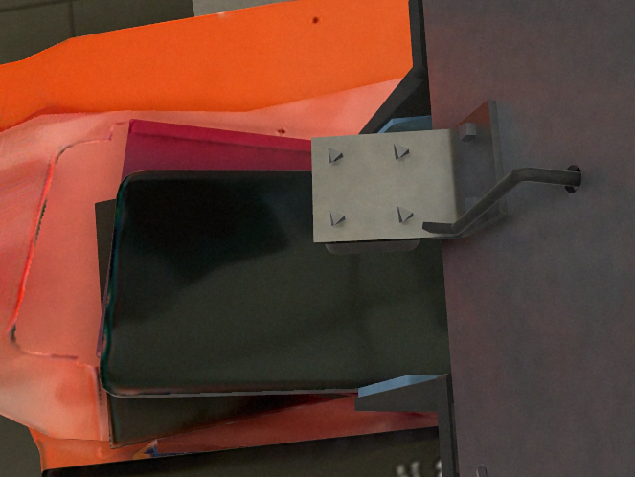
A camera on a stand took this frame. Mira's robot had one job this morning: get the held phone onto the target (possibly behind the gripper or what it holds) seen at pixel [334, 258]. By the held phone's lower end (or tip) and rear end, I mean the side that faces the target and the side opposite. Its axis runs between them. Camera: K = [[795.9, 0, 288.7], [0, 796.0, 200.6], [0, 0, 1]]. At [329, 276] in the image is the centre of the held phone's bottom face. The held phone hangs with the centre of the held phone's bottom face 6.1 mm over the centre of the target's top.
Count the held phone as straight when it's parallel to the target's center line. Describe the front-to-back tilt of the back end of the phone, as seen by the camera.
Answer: Leaning toward the camera

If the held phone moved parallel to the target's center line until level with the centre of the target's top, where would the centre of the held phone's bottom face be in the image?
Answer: [329, 281]

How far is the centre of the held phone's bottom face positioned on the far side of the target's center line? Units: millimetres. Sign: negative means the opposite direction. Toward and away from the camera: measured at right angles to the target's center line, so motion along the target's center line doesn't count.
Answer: -8.9

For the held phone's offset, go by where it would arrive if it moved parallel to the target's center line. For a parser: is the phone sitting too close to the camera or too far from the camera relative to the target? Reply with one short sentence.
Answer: It is too close to the camera.

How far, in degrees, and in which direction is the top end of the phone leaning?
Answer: 3° to the left

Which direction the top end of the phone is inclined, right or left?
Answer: It is inclined to the left.

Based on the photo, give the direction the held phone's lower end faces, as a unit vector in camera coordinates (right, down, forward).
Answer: [0.08, 0.35, 0.93]

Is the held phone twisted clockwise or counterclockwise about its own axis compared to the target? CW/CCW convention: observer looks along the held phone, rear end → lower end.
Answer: counterclockwise

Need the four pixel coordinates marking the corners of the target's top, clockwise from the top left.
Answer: [133, 116], [576, 169], [573, 426], [75, 354]
